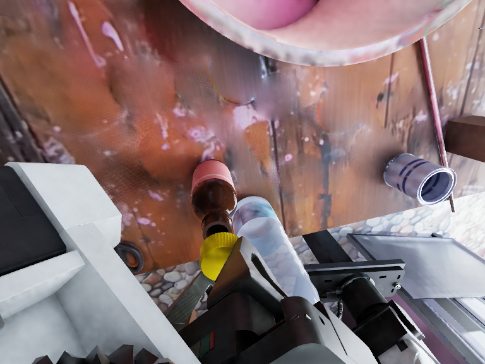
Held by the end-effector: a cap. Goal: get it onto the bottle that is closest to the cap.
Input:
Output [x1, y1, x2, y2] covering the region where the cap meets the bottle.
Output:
[180, 170, 300, 290]
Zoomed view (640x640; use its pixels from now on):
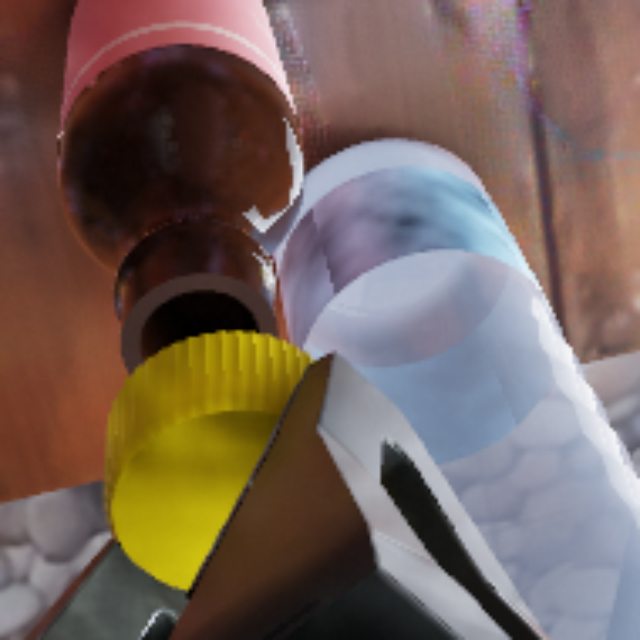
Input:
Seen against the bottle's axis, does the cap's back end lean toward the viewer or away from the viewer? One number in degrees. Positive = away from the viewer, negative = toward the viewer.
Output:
0
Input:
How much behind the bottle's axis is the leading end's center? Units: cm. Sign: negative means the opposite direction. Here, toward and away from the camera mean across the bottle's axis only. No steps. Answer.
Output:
-1.0
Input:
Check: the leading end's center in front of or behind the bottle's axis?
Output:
in front
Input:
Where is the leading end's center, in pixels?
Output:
(226, 428)
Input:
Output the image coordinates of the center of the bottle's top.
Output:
(200, 340)
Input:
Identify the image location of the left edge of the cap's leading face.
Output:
(107, 443)
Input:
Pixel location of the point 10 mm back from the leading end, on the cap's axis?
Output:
(230, 482)
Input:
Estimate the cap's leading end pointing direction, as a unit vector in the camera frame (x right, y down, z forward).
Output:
[-0.13, -0.40, 0.91]
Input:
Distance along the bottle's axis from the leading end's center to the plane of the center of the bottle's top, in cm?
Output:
3.4 cm
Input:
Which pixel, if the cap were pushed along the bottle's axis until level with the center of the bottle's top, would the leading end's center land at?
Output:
(209, 285)
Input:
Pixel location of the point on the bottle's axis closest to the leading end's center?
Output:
(214, 490)
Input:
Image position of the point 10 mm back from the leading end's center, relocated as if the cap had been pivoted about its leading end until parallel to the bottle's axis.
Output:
(233, 482)
